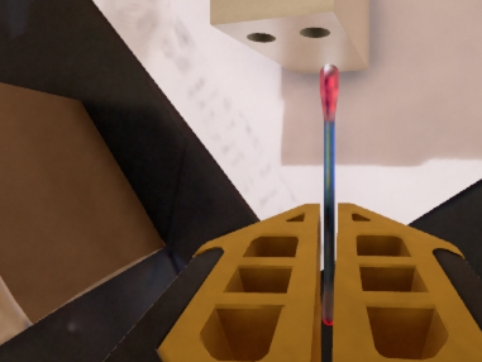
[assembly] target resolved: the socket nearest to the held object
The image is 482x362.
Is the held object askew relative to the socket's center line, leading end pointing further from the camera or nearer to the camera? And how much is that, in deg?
Further, 0.1 degrees
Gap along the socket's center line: 10.2 mm
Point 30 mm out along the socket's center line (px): [314, 128]
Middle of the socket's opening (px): [314, 32]
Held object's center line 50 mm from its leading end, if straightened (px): [328, 225]

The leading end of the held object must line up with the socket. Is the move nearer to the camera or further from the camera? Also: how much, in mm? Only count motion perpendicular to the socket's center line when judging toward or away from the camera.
Further, 1.6 mm

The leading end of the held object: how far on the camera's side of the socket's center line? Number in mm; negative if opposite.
1.6
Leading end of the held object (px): [329, 64]
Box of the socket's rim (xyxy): [299, 27, 330, 37]

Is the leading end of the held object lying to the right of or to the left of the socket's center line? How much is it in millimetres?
Right, 4.5 mm
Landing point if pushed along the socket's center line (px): [329, 31]
